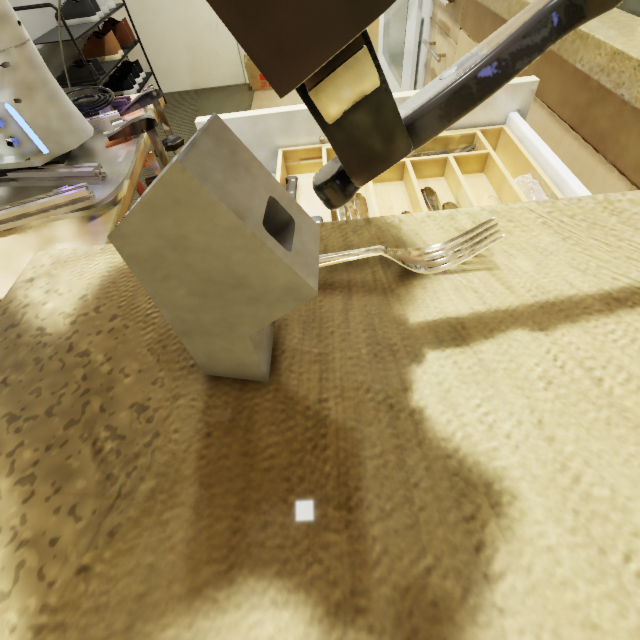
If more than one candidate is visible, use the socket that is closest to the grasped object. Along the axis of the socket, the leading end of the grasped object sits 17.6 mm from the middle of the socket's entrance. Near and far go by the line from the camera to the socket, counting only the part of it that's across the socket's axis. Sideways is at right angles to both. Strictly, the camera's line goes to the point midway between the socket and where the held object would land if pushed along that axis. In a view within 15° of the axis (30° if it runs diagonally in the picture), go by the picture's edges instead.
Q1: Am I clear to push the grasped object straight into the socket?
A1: No. Tilt the grasped object's tail end 9.1° toward the camera, pivoting on its leading end. Roll it 2.3° counterclockwise, as seen from its tail end. Shift the grasped object 2.8 mm toward the camera. Then slide it straight in.
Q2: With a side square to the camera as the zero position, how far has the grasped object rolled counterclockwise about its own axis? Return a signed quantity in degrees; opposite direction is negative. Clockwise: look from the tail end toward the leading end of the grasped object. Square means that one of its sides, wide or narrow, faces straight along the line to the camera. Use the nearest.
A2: 17.6
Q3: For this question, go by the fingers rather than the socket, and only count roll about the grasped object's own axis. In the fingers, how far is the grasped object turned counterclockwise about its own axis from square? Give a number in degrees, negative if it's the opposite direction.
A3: -13.8
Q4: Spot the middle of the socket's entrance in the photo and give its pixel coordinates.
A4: [280, 222]
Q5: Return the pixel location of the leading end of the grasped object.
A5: [318, 196]
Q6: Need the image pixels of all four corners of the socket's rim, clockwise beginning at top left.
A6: [269, 192], [295, 220], [291, 255], [260, 225]
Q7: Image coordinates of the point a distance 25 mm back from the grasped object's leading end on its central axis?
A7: [376, 152]
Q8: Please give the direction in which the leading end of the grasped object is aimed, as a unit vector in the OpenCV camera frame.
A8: [-0.81, 0.50, 0.32]
